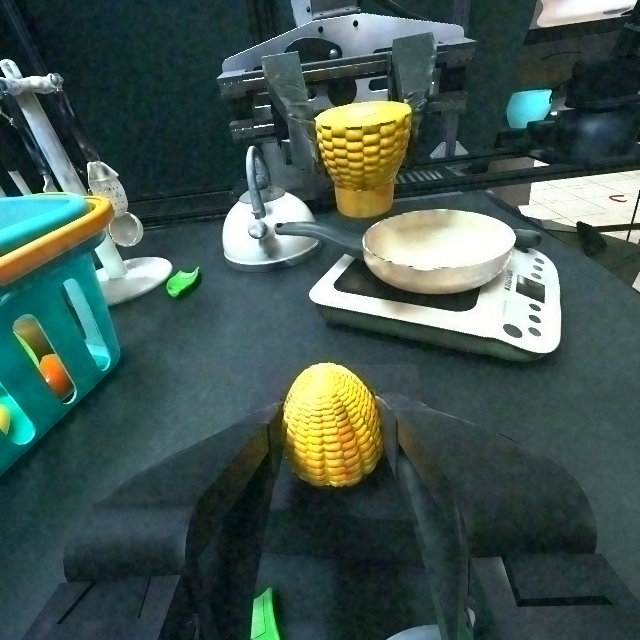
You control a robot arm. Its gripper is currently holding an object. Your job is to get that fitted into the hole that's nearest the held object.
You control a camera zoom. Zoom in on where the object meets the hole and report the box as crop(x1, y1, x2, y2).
crop(260, 320, 540, 600)
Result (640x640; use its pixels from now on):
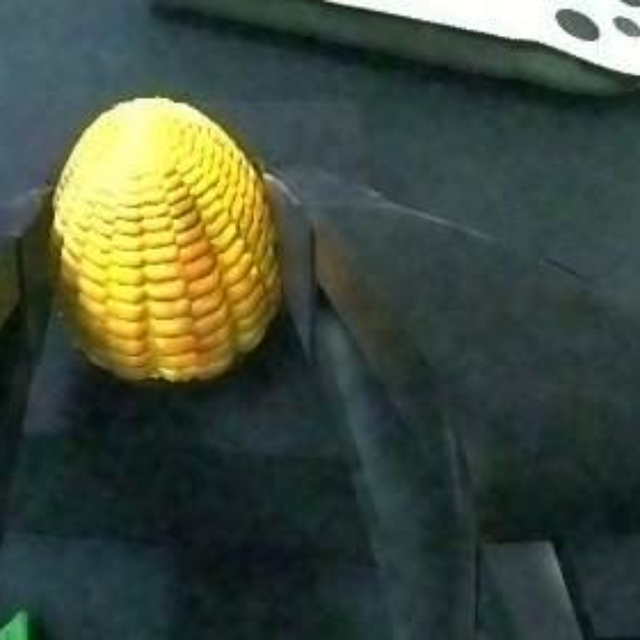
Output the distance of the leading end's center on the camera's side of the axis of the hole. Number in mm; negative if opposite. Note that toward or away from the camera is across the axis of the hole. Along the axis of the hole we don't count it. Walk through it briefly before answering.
Leading end at (167, 272), hole at (168, 280)
Gap along the axis ≈ 15.8 mm
Pushed straight in, it lands at (175, 322)
Its miss has a component of 42.5 px closer to the camera
Scale that way ≈ 4.77 px/mm
Offset = 42.5 / 4.77 = 8.9 mm
Final answer: 8.9
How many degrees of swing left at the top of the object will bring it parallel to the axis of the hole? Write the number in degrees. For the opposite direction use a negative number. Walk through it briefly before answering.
Leading end at (167, 272)
30 mm back along its center line: (148, 159)
If it were straight, that would be at (148, 154)
The difference has a component of 0.9 px left
At about 6.66 px/mm, that's 0.9 / 6.66 = 0.1 mm
Its top leans asin(0.1 / 30) = 0° that way
Final answer: 0
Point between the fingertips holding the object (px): (155, 182)
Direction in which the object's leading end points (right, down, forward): [0.12, 0.79, 0.61]
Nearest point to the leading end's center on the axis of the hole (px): (160, 230)
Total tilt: 2°
